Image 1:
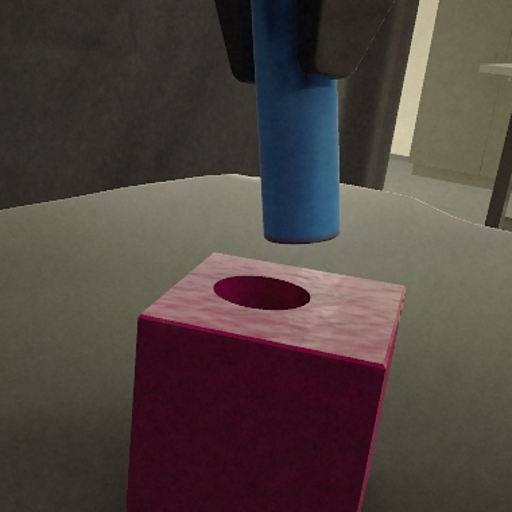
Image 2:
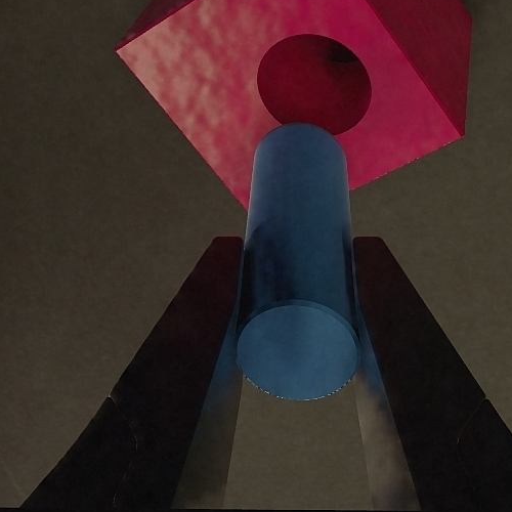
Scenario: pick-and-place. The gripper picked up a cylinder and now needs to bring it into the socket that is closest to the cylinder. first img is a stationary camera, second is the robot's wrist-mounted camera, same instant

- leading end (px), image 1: (302, 236)
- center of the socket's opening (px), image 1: (261, 291)
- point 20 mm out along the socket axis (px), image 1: (273, 197)
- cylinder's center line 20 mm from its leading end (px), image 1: (298, 139)
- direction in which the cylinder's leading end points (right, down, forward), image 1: [0.09, 0.95, 0.29]
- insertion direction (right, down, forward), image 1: [-0.07, 0.92, 0.38]
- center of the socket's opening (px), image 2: (313, 87)
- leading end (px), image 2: (300, 163)
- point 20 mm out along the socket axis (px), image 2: (292, 145)
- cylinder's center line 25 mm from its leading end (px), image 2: (298, 242)
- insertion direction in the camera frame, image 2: [0.20, -0.51, 0.84]
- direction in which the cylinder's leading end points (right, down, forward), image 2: [0.03, -0.45, 0.89]
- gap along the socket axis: 11.2 mm
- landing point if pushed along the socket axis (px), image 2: (310, 130)
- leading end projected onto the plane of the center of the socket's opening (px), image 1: (295, 286)
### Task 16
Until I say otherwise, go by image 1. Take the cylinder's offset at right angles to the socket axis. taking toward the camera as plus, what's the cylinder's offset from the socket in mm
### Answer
-6.0 mm
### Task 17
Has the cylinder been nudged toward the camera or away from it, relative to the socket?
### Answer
Away from it
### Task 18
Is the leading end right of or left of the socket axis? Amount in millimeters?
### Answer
6.9 mm right
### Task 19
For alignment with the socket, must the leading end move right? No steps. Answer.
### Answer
no
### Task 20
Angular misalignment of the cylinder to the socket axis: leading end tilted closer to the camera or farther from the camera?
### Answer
closer
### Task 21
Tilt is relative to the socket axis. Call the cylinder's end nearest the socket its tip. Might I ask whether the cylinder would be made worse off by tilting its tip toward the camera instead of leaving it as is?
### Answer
Yes
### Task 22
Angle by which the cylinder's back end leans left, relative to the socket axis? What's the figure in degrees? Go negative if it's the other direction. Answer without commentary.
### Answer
10.0
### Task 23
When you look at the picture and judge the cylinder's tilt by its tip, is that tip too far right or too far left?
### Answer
The tip is too far right.
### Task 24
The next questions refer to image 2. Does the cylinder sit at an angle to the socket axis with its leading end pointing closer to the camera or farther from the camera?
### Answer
farther
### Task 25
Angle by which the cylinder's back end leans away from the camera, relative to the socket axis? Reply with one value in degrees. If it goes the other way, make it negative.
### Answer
-7.2
